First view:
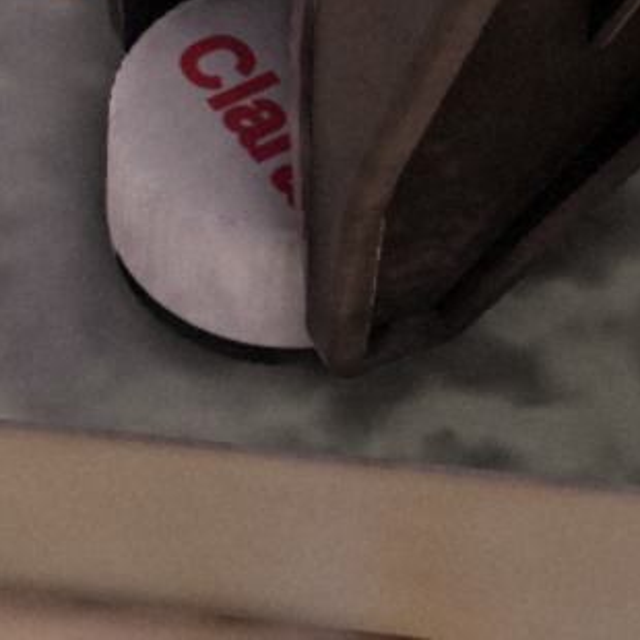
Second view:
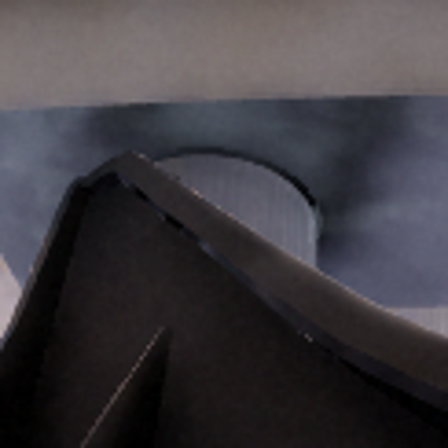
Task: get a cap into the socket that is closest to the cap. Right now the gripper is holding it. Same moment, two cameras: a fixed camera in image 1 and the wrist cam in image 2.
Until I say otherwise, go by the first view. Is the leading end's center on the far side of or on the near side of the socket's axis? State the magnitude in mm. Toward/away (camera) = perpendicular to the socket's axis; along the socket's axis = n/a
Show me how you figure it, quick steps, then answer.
The first view: leading end at (285, 203), socket at (290, 214)
The second view: leading end at (209, 231), socket at (212, 221)
Let g be the gap along the axis, d the offset away from the first view's camera, and s the offset to the right in the first view
s ≈ -0.4 mm
In the first view it looks 1.0 mm out along the axis: 0.59 g + 0.8 d = 1.0
In the second view it looks 1.6 mm out along the axis: 0.79 g - 0.56 d - 0.23 s = 1.6
Solving: g = 1.8 mm, d = -0.1 mm
Final answer: 0.1 mm to the near side
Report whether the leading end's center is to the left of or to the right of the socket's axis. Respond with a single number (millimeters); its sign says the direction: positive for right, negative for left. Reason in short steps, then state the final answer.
Leading end at (285, 203), socket at (290, 214)
Gap along the axis ≈ 1.8 mm
Pushed straight in, it lands at (286, 215)
Its miss has a component of 4.8 px left
Scale that way ≈ 11.7 px/mm
Offset = 4.8 / 11.7 = 0.4 mm
Final answer: -0.4
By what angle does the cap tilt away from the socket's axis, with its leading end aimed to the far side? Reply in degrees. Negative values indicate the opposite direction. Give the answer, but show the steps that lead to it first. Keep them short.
If it were straight, the cap would be seen about 37° from end-on
It's seen about 39° from end-on
Its tail end leans 39 - 37 = 2° to the far side, so its leading end points to the near side
Final answer: -2
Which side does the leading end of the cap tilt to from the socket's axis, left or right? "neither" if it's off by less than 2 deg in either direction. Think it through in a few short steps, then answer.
Leading end at (285, 203)
10 mm back along its center line: (291, 127)
If it were straight, that would be at (283, 130)
The difference has a component of 7.8 px right
At about 12.1 px/mm, that's 7.8 / 12.1 = 0.6 mm
Its tail end leans asin(0.6 / 10) = 3° that way, so its leading end points left
Final answer: Left
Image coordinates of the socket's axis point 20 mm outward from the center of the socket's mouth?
(286, 67)
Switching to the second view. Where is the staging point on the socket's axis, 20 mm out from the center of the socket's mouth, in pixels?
(196, 341)
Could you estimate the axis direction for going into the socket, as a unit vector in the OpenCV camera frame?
[0.08, -0.78, 0.62]
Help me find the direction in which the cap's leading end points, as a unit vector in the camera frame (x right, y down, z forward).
[0.03, -0.74, 0.67]
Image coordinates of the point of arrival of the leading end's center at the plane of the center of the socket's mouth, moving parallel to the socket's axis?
(210, 221)
